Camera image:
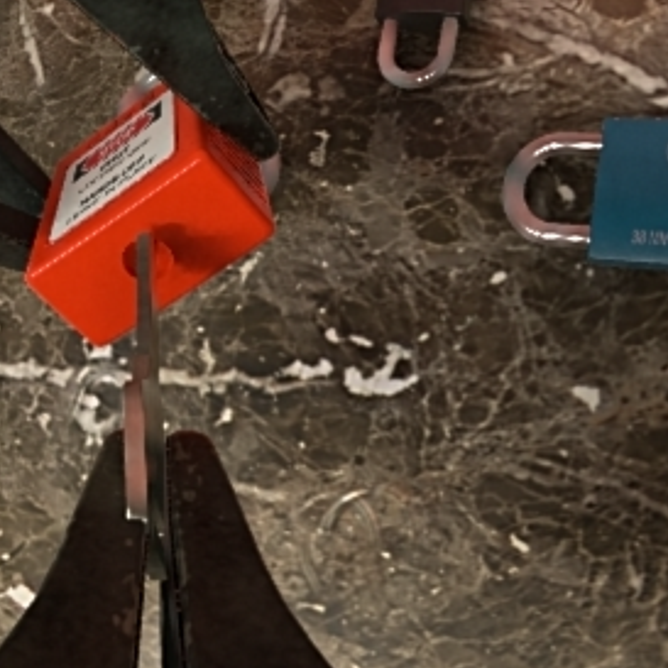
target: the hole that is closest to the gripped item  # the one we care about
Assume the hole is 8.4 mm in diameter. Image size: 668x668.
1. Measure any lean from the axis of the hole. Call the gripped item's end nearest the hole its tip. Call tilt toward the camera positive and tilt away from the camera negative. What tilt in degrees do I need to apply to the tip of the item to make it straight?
-10°
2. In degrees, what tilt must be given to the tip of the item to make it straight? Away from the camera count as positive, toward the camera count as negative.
+10°
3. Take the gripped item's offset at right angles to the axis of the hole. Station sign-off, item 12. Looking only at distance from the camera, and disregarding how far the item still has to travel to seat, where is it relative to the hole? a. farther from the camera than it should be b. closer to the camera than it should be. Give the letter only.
b
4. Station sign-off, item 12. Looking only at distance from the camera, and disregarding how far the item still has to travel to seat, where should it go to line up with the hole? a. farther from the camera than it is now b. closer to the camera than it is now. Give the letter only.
a
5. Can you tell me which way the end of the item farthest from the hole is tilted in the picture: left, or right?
Right
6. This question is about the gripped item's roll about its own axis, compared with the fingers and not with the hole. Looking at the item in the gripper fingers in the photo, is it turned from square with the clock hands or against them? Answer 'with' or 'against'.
against
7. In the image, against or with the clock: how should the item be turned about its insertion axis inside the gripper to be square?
with the clock
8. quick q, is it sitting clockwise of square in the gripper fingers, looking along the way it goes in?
no
